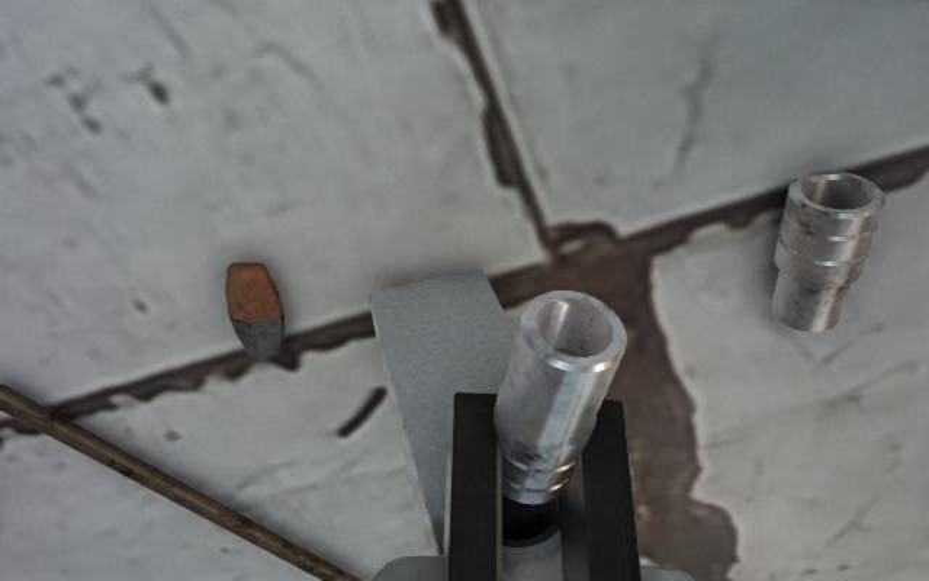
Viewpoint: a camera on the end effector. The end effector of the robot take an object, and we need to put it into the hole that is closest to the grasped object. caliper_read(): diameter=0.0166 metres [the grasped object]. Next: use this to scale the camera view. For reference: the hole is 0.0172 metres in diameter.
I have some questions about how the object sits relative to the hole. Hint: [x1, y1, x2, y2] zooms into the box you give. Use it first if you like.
[360, 201, 740, 581]
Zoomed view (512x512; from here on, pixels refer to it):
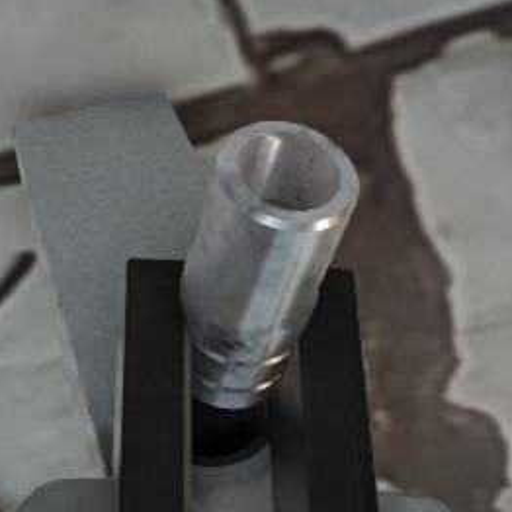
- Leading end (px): (224, 354)
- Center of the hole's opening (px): (211, 403)
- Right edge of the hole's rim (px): (270, 402)
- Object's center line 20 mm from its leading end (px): (253, 271)
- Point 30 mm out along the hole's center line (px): (205, 264)
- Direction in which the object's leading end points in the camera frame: [-0.11, 0.68, 0.72]
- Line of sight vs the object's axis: 31.8°
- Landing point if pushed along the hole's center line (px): (225, 411)

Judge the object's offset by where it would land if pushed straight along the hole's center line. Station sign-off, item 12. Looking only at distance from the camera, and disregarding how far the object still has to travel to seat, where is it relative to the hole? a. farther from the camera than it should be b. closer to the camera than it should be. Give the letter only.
b

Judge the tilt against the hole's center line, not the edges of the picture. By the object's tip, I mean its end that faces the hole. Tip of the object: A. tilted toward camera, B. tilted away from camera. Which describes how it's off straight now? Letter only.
B

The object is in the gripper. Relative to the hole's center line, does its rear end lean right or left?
Right
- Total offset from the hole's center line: 3 mm
